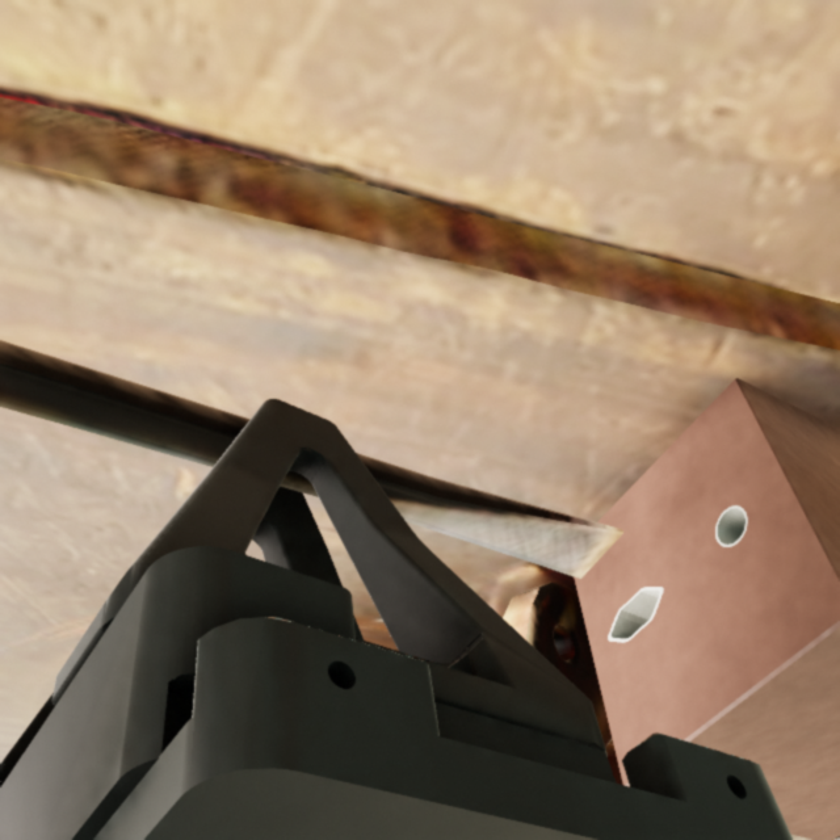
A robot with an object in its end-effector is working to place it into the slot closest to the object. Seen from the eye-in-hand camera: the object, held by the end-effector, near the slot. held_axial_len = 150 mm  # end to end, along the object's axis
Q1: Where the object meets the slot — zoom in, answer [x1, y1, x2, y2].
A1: [350, 280, 810, 740]
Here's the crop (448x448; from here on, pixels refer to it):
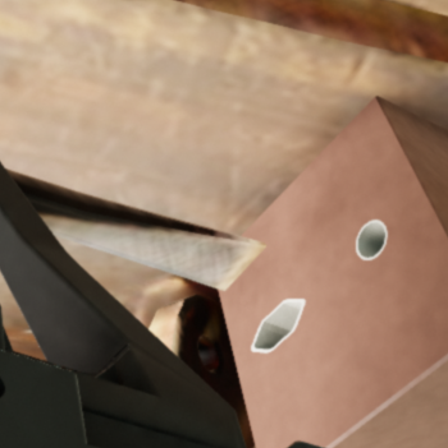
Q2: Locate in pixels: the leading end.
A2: (244, 267)
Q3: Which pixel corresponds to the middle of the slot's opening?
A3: (277, 325)
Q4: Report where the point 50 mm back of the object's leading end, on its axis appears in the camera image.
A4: (67, 213)
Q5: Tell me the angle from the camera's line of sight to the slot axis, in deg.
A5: 53°
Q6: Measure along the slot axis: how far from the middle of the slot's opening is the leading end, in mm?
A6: 18.3 mm
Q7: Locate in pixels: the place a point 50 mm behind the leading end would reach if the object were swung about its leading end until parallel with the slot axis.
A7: (58, 198)
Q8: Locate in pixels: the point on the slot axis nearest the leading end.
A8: (217, 305)
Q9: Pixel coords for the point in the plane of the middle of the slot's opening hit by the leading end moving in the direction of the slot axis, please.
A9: (304, 289)
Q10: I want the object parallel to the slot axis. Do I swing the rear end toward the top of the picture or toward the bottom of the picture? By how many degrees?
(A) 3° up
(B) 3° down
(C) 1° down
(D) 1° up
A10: A
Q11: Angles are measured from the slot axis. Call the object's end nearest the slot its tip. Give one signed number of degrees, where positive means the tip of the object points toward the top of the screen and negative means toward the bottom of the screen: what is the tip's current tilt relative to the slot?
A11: 3
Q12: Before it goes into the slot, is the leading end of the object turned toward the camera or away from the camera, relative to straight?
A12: away
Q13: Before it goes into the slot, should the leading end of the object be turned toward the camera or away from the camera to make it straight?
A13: toward
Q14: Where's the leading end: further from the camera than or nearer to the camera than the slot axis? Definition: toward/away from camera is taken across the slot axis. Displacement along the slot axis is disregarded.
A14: nearer
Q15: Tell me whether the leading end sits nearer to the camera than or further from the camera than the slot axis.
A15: nearer
